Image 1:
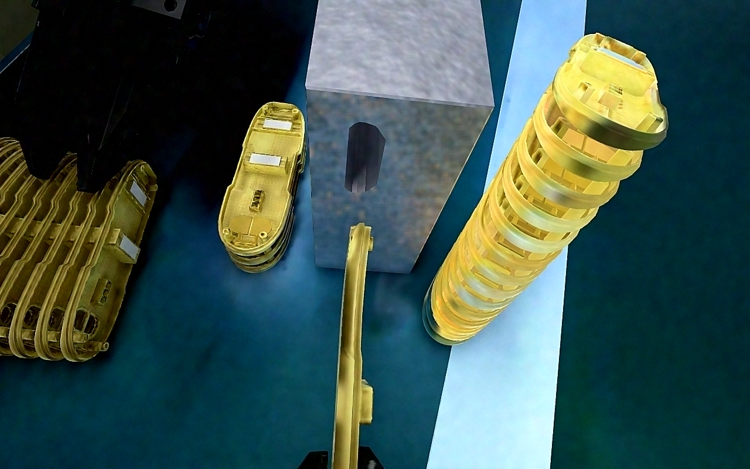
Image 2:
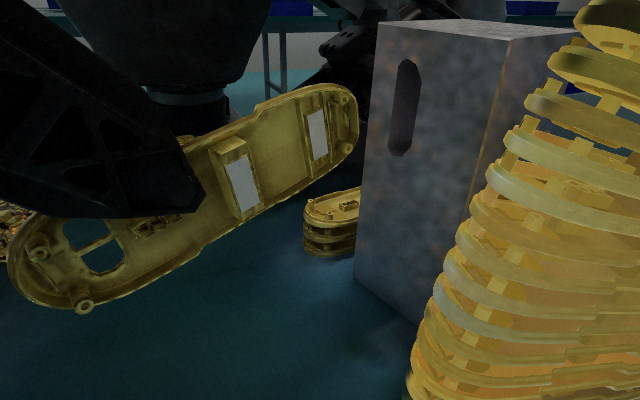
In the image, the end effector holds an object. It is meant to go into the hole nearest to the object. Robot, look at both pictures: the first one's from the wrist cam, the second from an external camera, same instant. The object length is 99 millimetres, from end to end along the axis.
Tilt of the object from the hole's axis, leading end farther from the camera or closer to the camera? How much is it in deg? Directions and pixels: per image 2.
Closer, 4°
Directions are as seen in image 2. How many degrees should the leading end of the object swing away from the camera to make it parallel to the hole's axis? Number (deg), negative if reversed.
4
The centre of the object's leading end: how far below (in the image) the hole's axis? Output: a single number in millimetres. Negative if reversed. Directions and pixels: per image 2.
-3
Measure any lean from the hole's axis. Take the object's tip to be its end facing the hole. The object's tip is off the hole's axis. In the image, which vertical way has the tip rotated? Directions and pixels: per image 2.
Up
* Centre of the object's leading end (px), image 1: [360, 227]
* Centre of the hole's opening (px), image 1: [363, 162]
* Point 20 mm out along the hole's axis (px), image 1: [360, 215]
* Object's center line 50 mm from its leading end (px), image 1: [350, 414]
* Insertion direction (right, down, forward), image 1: [0.03, -0.89, 0.46]
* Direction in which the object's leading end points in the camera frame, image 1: [0.04, -0.96, 0.26]
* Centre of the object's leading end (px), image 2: [355, 114]
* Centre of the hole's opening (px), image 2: [404, 111]
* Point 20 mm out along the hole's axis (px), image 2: [366, 121]
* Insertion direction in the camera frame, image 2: [0.77, -0.29, 0.57]
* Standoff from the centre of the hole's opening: 26 mm
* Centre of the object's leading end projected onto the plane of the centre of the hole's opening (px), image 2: [405, 103]
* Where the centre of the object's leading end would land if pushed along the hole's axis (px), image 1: [364, 156]
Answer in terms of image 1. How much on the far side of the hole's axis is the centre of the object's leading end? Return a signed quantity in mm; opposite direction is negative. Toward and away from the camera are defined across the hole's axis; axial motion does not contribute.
-3
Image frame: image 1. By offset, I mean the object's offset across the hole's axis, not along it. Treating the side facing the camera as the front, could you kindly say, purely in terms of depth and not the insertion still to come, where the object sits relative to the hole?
In front of it
